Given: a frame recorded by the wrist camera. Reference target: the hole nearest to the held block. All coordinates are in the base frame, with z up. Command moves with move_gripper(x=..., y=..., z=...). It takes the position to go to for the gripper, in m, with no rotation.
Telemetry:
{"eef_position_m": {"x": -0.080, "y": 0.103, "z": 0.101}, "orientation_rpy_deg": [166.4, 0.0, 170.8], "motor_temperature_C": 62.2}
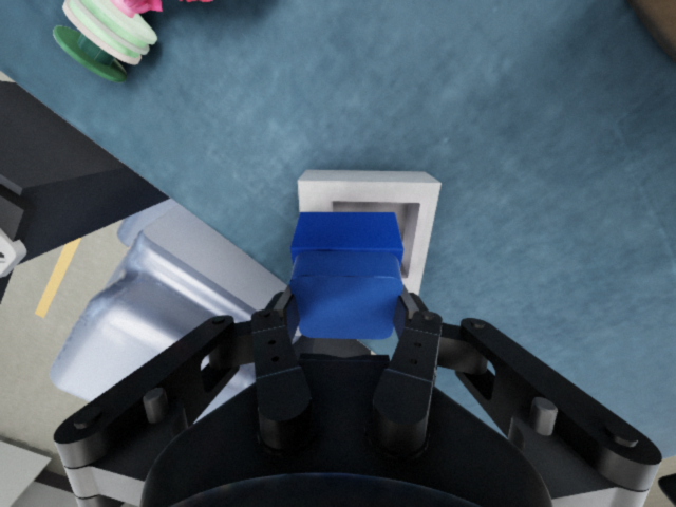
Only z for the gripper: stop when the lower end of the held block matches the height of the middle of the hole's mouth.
move_gripper(x=-0.080, y=0.103, z=0.089)
